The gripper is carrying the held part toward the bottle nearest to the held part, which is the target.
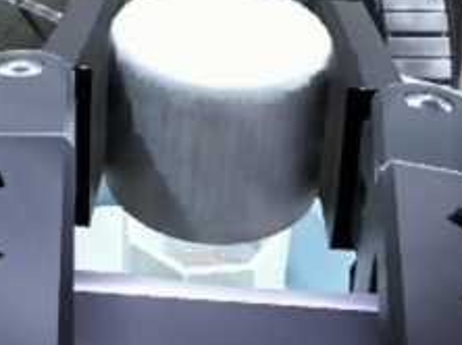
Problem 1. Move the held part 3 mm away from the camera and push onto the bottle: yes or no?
Yes. It's already straight, so go ahead.

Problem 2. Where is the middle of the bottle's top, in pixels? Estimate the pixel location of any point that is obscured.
[205, 210]

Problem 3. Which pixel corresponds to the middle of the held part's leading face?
[211, 167]

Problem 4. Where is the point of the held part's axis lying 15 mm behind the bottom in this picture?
[218, 83]

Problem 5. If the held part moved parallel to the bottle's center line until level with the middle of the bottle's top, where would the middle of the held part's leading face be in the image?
[206, 222]

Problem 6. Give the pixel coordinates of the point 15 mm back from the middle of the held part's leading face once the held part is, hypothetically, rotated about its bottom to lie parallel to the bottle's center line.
[217, 82]
